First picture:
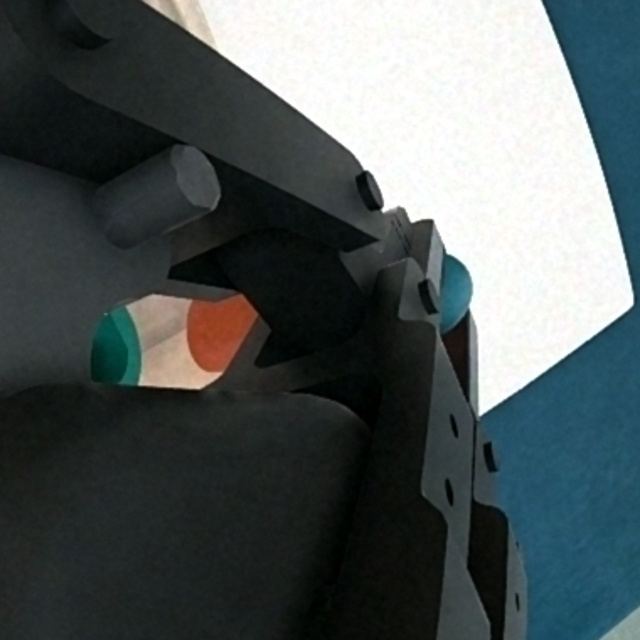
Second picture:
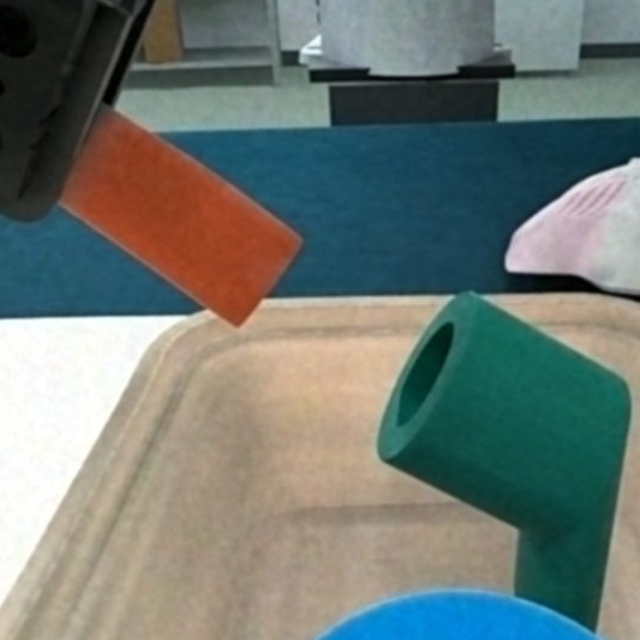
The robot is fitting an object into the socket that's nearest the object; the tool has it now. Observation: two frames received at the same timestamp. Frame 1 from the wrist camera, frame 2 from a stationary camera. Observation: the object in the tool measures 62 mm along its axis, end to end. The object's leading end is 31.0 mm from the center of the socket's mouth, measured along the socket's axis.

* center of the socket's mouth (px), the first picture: (103, 347)
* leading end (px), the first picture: (207, 332)
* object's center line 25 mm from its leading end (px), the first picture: (305, 321)
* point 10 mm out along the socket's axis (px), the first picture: (134, 340)
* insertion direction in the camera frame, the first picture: [-0.86, 0.19, 0.46]
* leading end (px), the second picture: (271, 284)
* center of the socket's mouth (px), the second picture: (423, 373)
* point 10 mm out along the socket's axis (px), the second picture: (374, 348)
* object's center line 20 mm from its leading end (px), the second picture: (171, 216)
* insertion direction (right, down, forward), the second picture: [0.86, 0.47, 0.21]
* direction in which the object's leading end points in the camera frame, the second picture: [0.80, 0.56, 0.22]
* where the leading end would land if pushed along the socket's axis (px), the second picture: (425, 366)
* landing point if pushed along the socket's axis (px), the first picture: (104, 353)
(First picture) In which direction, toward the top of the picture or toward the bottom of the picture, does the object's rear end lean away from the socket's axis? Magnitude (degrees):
5° down
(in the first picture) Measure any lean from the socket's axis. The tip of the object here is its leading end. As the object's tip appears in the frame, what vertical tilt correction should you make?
Tip tilted down
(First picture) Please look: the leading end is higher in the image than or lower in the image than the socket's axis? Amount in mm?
1.7 mm lower
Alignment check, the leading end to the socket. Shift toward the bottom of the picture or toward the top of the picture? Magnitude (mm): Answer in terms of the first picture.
1.7 mm up
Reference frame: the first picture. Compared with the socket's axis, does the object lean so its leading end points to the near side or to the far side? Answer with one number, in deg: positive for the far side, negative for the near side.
5
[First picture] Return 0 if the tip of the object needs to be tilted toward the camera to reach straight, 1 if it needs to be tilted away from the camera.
0
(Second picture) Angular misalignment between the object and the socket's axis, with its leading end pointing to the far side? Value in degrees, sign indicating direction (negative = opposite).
1
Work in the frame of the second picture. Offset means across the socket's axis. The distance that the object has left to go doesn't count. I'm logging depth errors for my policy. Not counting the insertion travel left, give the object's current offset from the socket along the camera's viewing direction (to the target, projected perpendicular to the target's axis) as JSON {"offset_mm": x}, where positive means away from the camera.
{"offset_mm": 1.0}
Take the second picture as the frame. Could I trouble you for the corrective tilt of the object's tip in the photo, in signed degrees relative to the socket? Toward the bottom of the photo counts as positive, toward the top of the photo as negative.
-7°
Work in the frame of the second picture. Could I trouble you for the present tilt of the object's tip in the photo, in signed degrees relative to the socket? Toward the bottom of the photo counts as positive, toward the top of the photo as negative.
+7°
